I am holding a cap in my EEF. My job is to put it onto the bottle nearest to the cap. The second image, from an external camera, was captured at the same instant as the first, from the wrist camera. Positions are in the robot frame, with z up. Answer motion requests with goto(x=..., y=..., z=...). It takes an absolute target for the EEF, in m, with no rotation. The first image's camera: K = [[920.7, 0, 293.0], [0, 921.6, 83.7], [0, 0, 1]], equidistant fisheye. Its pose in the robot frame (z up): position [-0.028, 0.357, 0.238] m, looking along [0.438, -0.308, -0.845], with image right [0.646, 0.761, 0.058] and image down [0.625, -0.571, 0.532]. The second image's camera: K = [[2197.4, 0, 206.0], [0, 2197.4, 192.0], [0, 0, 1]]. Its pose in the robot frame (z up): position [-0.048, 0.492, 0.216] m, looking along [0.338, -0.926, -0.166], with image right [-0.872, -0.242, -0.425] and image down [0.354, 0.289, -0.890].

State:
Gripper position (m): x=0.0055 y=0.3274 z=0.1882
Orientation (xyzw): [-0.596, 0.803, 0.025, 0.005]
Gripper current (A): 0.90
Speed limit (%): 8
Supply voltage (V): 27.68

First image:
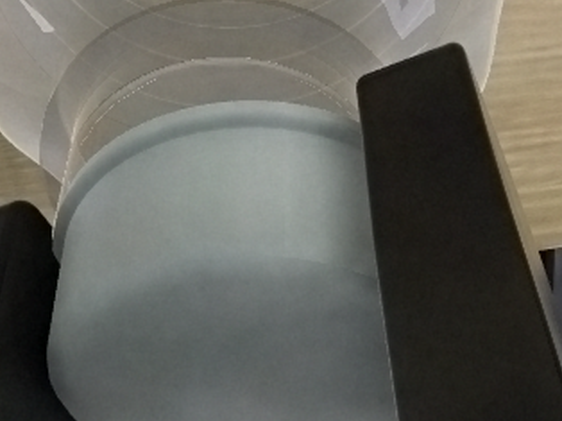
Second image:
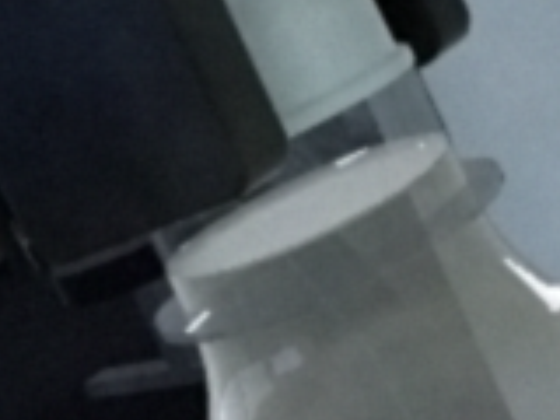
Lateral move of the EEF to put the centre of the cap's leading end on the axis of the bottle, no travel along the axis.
goto(x=0.0041, y=0.3261, z=0.1882)
